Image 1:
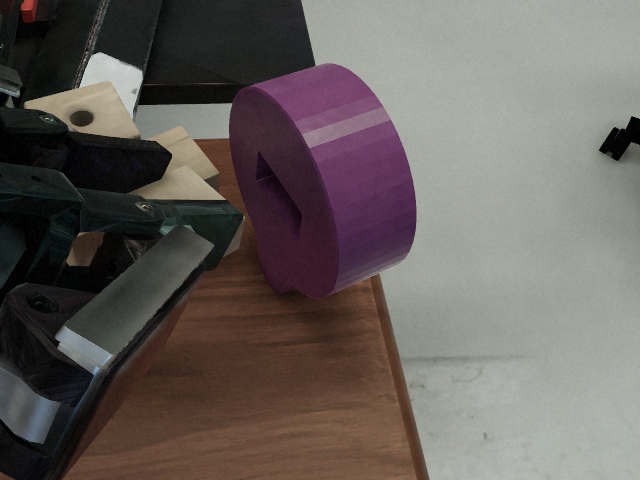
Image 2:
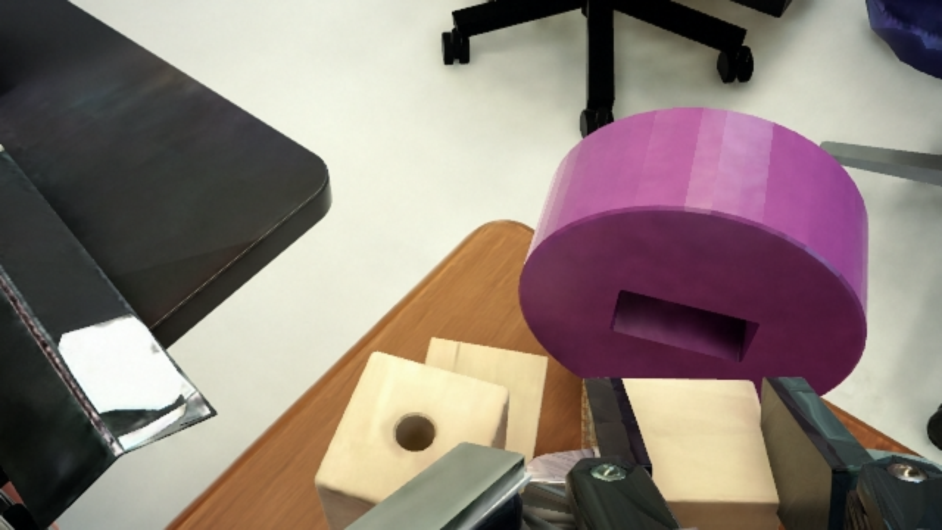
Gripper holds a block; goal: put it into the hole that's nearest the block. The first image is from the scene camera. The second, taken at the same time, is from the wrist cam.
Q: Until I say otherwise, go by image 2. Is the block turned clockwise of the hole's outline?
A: No.

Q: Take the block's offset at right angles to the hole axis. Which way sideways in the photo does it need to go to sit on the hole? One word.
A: left

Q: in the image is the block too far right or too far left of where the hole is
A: too far right

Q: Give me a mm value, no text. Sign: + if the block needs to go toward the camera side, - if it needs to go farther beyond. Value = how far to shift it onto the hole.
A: -8.0

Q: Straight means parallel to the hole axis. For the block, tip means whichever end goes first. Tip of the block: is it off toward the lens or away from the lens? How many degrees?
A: Away from the lens, 9.1°

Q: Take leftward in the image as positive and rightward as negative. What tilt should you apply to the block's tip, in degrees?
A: -15.2°

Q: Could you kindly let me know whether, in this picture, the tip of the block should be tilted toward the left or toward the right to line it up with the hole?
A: The tip should be tilted toward the right.
